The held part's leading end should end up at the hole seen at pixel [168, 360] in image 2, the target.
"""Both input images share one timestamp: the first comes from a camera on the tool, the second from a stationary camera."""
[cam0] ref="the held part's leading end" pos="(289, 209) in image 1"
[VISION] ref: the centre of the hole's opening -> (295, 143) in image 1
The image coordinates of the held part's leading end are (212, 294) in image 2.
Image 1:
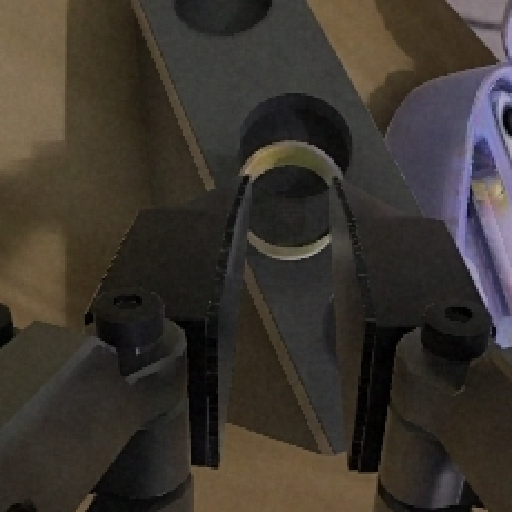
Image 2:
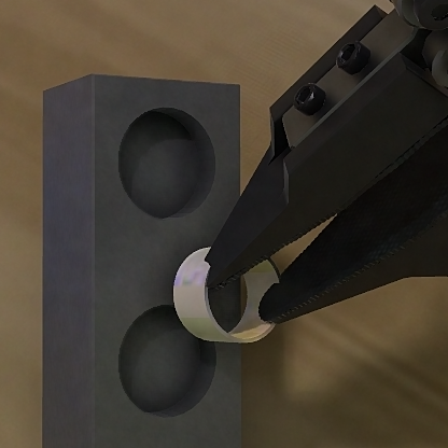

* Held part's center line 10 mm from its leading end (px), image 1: (290, 194)
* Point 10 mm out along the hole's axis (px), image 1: (297, 121)
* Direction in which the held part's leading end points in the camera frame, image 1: [0.01, 0.39, 0.92]
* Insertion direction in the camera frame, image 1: [-0.01, 0.46, 0.89]
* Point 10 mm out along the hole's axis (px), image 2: (193, 366)
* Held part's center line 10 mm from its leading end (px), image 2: (242, 293)
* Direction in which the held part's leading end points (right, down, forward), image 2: [-0.43, 0.08, 0.90]
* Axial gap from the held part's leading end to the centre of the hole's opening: 5.0 mm
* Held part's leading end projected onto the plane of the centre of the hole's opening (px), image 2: (199, 292)
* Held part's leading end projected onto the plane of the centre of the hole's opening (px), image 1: (288, 218)
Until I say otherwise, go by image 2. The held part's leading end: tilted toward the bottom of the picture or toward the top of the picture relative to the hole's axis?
Down
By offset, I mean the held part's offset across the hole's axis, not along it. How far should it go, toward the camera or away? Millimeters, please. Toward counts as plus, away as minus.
+5.2 mm
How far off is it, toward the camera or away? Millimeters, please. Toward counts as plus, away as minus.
-5.2 mm
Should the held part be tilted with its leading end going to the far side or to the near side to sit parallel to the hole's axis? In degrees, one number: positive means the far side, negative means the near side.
2
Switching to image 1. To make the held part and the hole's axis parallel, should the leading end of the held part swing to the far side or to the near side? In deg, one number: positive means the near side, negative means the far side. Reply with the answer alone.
5
